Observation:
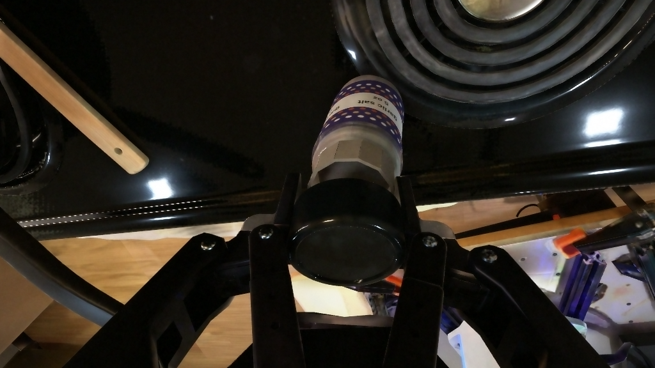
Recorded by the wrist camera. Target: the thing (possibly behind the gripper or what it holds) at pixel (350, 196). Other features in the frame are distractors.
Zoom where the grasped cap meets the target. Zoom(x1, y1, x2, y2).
zoom(270, 110, 460, 300)
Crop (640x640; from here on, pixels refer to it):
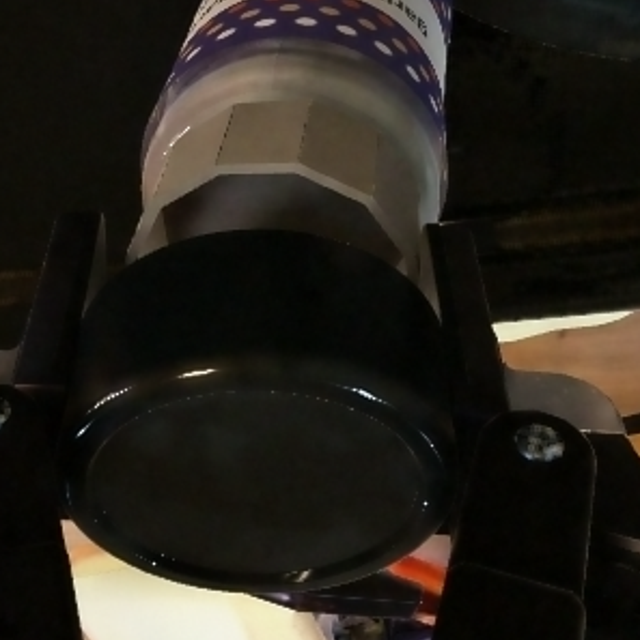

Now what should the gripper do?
Swing the grasped cap's rear end 7° left and 9° towards the camera, pivoting on its leading end. Move the grasped cap 0.7 mm left. Then slide it straight on.
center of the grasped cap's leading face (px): (262, 353)
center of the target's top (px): (270, 289)
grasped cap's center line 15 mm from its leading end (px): (258, 452)
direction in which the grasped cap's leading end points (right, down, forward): [0.07, -0.70, 0.71]
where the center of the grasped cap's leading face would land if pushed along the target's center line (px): (274, 293)
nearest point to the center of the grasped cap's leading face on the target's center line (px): (257, 350)
